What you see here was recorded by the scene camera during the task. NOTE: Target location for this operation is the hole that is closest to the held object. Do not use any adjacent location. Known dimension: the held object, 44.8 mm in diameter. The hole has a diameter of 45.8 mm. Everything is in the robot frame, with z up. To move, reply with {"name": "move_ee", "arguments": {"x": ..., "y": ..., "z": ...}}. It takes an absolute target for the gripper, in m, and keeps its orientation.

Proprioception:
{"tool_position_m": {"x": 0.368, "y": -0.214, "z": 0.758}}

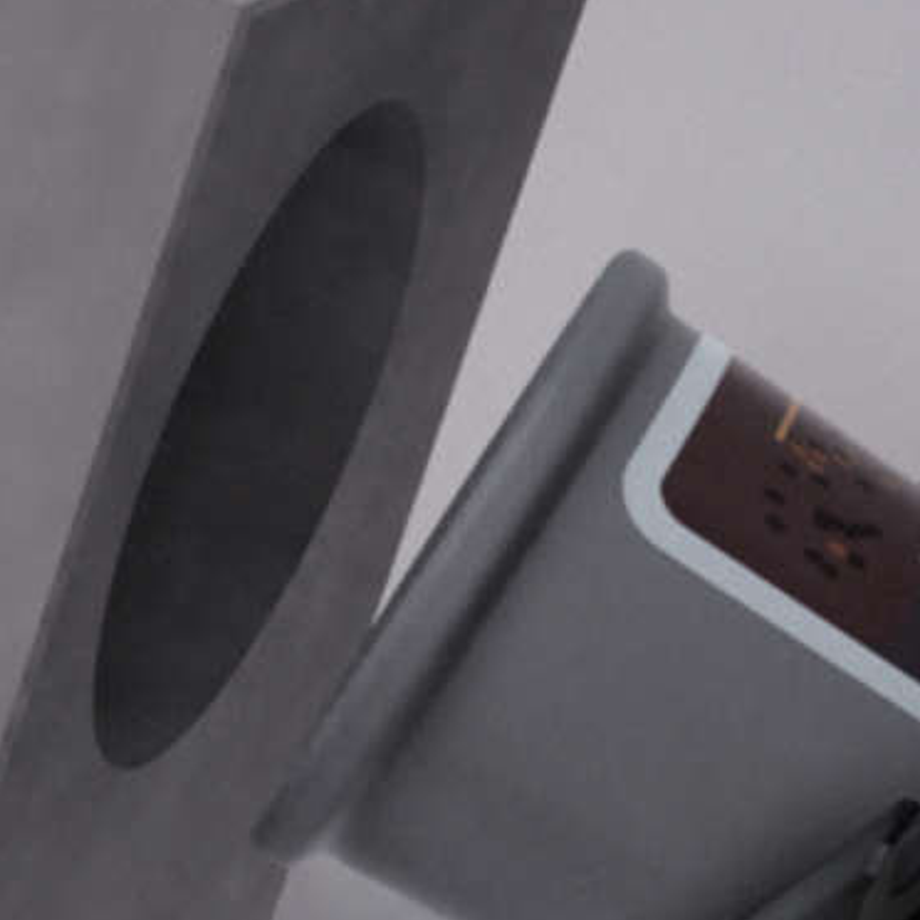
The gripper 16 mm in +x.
{"name": "move_ee", "arguments": {"x": 0.384, "y": -0.214, "z": 0.758}}
